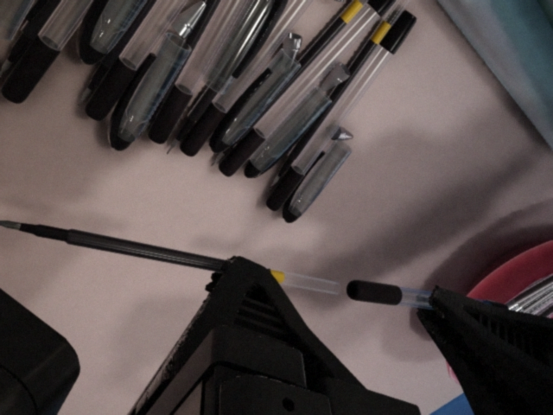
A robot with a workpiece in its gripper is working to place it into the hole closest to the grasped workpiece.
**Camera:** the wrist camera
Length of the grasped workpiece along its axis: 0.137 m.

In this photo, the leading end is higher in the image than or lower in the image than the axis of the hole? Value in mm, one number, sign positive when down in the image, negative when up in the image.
+0.7
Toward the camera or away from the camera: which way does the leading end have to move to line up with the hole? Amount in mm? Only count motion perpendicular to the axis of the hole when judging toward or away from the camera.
Toward, 0.3 mm
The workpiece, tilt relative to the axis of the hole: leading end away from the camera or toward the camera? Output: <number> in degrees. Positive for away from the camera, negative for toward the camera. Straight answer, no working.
+3
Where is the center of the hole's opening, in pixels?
(352, 289)
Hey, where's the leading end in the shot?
(337, 288)
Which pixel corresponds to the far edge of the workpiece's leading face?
(332, 287)
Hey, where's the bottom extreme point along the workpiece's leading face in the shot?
(336, 294)
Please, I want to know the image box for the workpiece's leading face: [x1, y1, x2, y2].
[332, 282, 341, 294]
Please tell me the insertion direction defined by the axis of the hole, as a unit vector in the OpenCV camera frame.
[0.84, 0.22, 0.50]
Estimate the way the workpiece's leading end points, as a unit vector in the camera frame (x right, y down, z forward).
[0.81, 0.24, 0.54]
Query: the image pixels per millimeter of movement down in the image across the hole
2.2
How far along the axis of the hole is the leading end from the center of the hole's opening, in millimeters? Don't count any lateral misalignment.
8.7 mm
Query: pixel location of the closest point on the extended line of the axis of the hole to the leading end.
(337, 286)
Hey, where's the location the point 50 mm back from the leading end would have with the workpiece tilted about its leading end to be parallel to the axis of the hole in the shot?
(237, 271)
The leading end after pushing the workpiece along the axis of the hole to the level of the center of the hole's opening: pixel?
(351, 290)
